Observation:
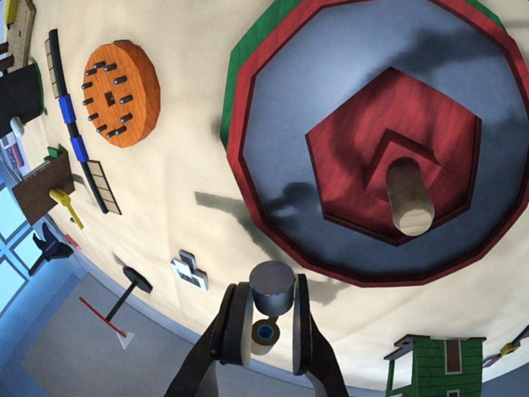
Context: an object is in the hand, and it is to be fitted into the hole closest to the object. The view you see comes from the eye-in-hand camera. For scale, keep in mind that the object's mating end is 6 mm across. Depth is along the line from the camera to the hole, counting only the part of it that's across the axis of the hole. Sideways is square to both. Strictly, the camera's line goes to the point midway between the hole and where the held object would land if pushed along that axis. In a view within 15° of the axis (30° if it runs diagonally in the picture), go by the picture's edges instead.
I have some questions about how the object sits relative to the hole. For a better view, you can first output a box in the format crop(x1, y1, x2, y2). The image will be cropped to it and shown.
crop(230, 260, 330, 360)
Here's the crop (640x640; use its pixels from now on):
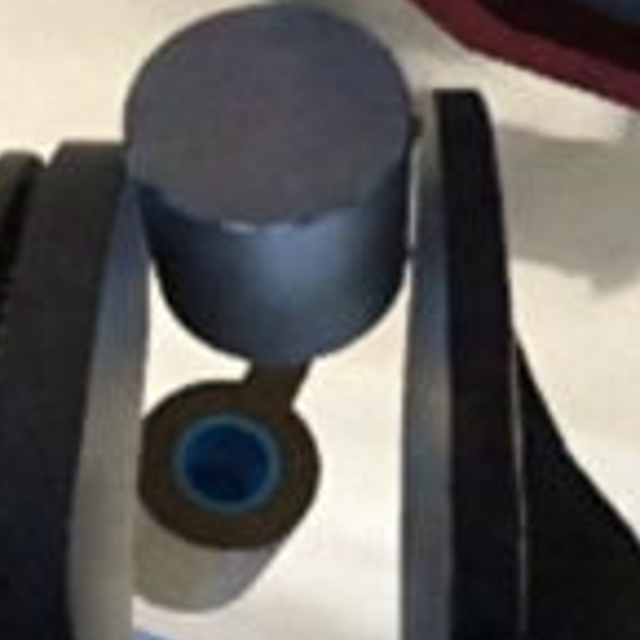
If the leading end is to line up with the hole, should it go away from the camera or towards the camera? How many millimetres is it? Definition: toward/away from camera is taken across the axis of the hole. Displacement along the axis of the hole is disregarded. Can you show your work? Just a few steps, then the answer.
Leading end at (291, 355), hole at (226, 463)
Gap along the axis ≈ 39.4 mm
Pushed straight in, it lands at (230, 475)
Its miss has a component of 9.9 px towards the camera
Scale that way ≈ 8.22 px/mm
Offset = 9.9 / 8.22 = 1.2 mm
Answer: 1.2 mm away
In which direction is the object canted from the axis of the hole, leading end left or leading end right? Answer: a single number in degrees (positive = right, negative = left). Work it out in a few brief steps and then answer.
Leading end at (291, 355)
30 mm back along its center line: (272, 168)
If it were straight, that would be at (364, 207)
The difference has a component of 100.3 px left
At about 13.88 px/mm, that's 100.3 / 13.88 = 7.2 mm
Its rear end leans asin(7.2 / 30) = 14° that way, so its leading end points right
Answer: +14
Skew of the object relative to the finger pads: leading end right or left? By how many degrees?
1° right
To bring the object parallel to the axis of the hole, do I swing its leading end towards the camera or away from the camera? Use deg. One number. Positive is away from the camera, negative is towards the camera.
+1
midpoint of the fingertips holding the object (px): (282, 133)
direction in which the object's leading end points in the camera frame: [0.08, 0.83, 0.54]
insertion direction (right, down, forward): [-0.13, 0.76, 0.63]
